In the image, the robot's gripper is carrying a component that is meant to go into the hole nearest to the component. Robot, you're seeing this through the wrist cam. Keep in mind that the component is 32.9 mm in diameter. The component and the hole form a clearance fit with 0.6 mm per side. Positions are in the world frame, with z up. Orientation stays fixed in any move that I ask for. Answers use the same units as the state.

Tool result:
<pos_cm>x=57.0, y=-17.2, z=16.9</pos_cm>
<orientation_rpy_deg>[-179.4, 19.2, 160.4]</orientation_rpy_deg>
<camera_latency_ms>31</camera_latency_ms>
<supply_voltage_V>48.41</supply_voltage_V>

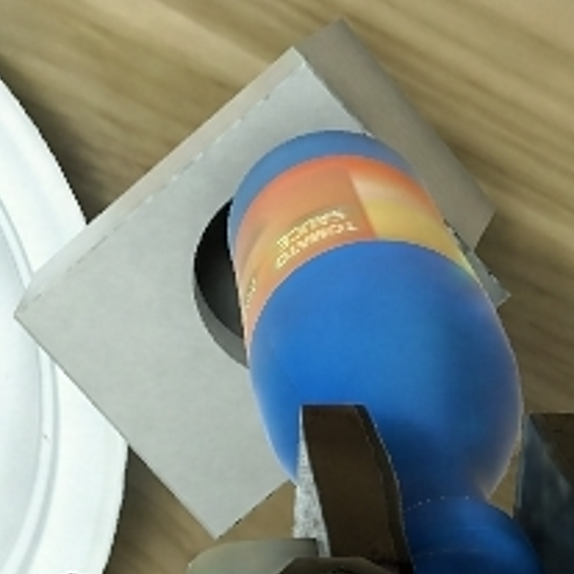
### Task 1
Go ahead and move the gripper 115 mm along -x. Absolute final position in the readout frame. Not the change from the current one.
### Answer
x=45.5, y=-17.2, z=16.9
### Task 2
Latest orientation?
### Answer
[-179.4, 19.2, 160.4]
